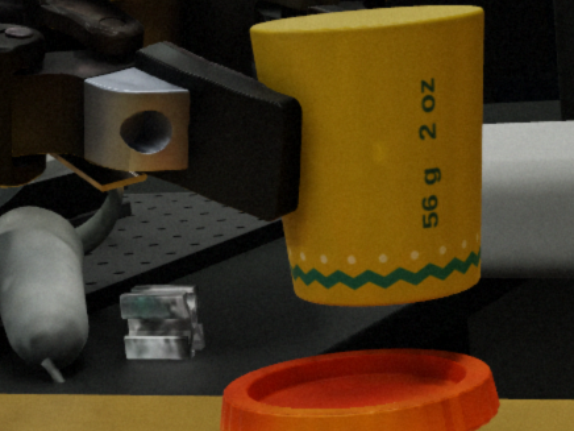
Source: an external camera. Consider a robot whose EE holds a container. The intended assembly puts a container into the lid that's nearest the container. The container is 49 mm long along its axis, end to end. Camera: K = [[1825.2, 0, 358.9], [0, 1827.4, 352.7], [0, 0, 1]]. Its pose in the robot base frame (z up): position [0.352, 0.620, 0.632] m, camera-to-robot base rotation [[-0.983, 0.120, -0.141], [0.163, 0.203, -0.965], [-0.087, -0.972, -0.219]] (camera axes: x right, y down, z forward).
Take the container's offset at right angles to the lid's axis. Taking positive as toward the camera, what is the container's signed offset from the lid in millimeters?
-15 mm
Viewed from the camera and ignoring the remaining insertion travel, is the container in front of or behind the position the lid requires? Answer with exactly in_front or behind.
behind
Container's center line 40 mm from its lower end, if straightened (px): [368, 67]
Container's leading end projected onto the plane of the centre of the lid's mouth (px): [393, 357]
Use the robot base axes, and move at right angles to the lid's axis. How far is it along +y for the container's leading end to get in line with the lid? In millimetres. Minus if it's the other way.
+14
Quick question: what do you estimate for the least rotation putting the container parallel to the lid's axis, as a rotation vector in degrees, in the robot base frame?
[2, 0, 0]
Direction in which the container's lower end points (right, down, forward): [0.08, 0.97, 0.25]
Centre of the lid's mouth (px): [356, 379]
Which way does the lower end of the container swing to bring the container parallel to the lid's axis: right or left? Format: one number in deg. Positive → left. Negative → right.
0
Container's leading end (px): [387, 285]
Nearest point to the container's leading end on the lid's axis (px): [349, 304]
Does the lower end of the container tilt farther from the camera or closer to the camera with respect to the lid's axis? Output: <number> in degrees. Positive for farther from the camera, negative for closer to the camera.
+2
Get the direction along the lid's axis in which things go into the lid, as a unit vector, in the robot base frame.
[0.00, 0.00, -1.00]
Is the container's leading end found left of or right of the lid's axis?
Right
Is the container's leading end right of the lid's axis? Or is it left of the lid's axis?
Right
